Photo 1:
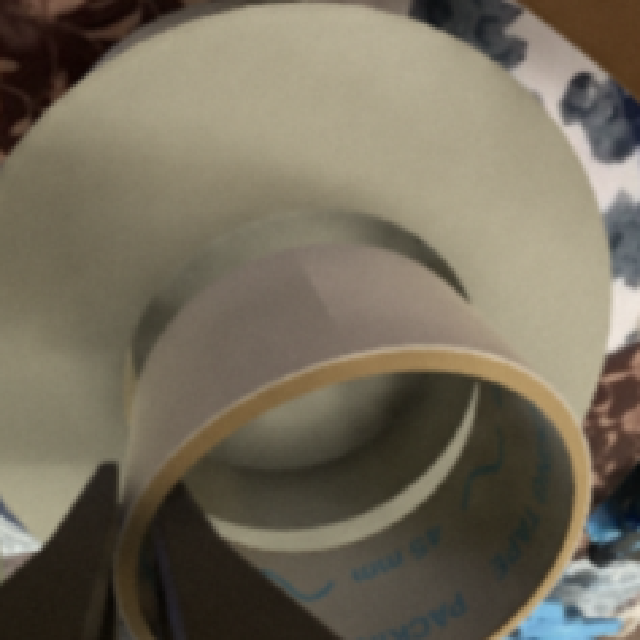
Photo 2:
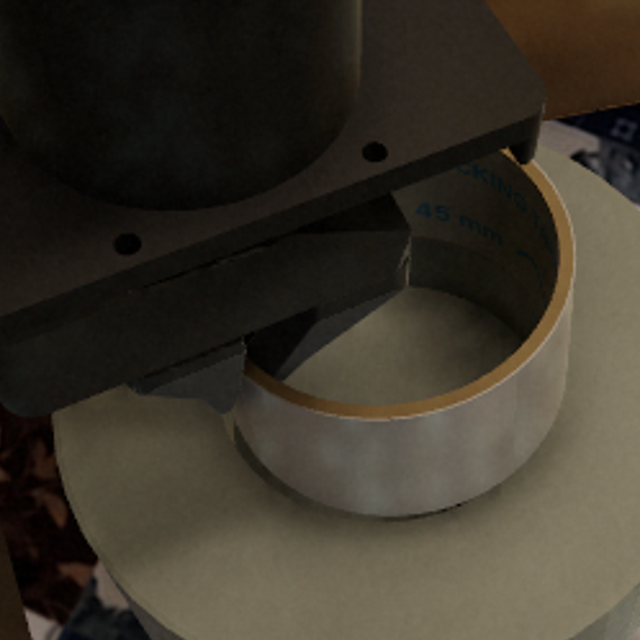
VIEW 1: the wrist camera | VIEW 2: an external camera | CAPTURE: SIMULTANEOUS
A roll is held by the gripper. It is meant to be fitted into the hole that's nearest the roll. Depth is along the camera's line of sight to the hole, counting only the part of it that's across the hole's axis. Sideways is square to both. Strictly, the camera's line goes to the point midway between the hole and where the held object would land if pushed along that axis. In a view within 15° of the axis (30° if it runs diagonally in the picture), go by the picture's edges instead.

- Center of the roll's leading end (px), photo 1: [320, 427]
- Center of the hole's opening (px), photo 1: [310, 393]
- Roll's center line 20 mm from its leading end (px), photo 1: [339, 483]
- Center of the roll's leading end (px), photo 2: [397, 361]
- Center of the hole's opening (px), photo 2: [386, 367]
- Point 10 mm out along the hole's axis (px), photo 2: [384, 346]
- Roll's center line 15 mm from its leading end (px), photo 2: [393, 328]
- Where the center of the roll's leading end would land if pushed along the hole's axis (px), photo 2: [398, 377]
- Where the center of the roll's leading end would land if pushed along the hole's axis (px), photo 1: [313, 408]
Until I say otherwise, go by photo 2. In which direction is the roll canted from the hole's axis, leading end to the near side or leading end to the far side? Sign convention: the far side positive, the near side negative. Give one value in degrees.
-1
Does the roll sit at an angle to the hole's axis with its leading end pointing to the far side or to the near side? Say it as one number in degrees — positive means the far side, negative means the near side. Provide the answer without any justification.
-1
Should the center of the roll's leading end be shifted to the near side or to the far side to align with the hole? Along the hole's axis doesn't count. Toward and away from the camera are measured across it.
Far side
